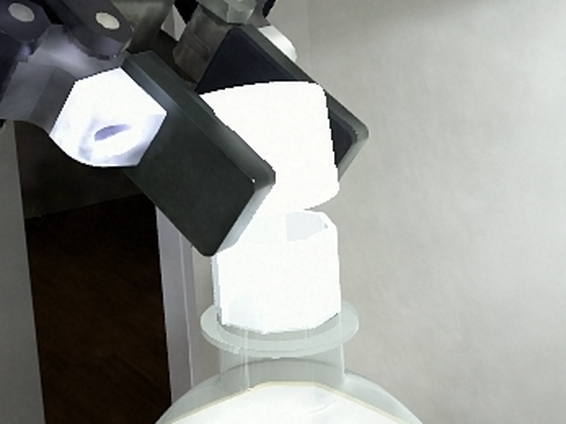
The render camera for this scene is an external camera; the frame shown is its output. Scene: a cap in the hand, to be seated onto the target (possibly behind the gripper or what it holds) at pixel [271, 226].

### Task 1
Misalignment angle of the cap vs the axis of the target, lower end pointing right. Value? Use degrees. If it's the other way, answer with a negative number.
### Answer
4

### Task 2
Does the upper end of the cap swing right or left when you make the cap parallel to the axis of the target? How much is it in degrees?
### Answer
Right, 4 degrees

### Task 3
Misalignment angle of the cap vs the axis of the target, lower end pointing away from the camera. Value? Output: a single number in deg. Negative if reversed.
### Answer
-3

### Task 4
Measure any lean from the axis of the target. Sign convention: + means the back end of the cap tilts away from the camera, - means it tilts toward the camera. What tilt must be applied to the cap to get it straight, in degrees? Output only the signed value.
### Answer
-3

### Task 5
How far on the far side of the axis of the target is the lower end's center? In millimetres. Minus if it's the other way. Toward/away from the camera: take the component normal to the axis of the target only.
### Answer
1

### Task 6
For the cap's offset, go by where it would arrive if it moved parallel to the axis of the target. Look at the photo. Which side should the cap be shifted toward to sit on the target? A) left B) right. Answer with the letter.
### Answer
B

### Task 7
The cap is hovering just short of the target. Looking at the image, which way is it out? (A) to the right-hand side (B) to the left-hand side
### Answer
B

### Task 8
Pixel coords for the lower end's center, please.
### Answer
[262, 197]

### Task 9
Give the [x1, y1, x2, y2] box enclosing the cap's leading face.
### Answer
[187, 178, 338, 219]

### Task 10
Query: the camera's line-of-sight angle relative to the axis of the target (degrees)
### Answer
72 degrees

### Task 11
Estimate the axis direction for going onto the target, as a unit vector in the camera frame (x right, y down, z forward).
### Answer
[0.07, 0.98, 0.18]

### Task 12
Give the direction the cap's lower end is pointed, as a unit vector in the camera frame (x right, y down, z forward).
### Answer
[0.14, 0.98, 0.13]

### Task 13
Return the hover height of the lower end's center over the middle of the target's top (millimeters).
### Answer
6 mm

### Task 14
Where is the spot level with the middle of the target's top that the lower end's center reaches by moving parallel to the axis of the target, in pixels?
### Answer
[263, 224]
